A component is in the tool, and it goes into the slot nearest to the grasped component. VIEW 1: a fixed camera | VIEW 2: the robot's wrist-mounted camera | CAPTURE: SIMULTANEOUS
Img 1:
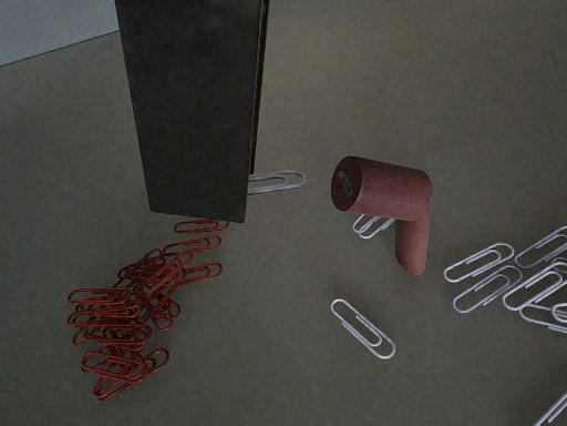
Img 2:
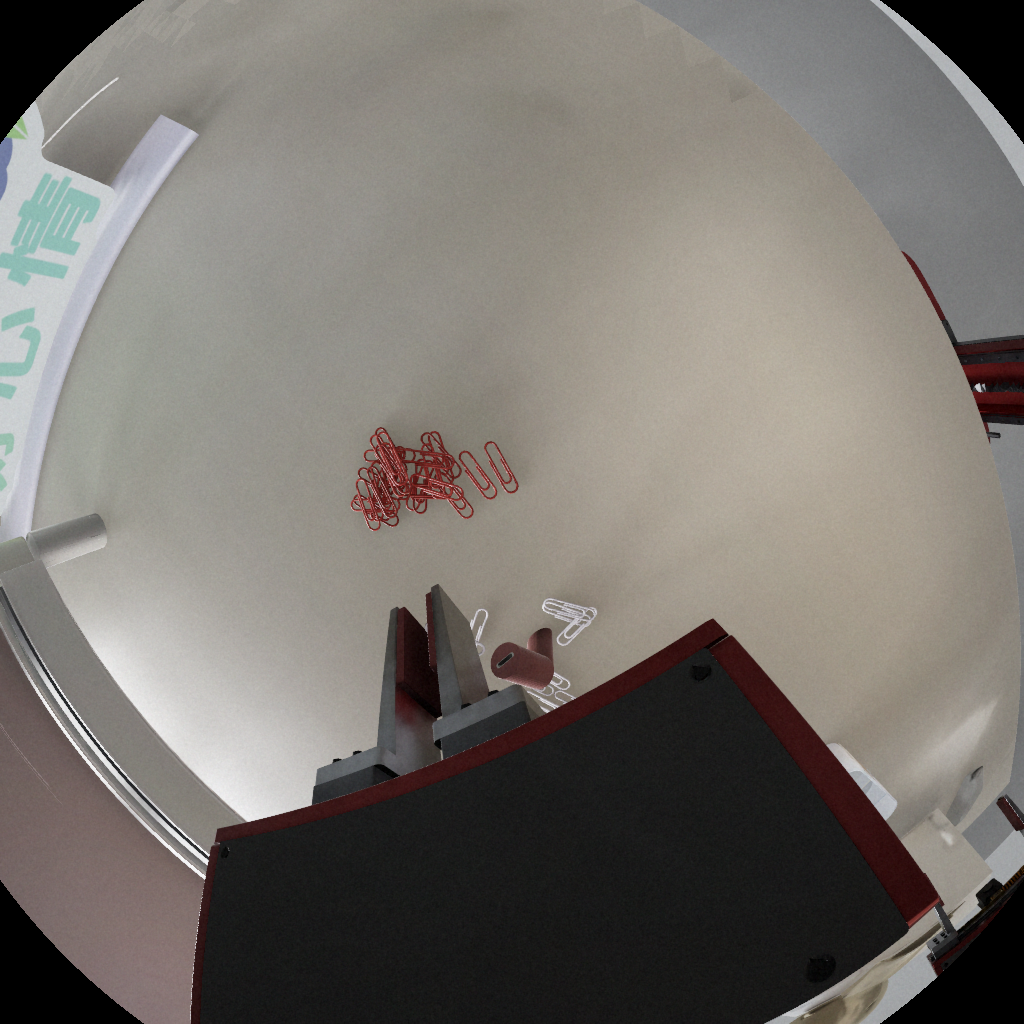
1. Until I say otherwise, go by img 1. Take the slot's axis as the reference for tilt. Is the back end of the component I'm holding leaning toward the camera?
No.
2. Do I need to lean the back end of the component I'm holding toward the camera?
Yes.
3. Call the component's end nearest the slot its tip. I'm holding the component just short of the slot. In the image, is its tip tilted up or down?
Up
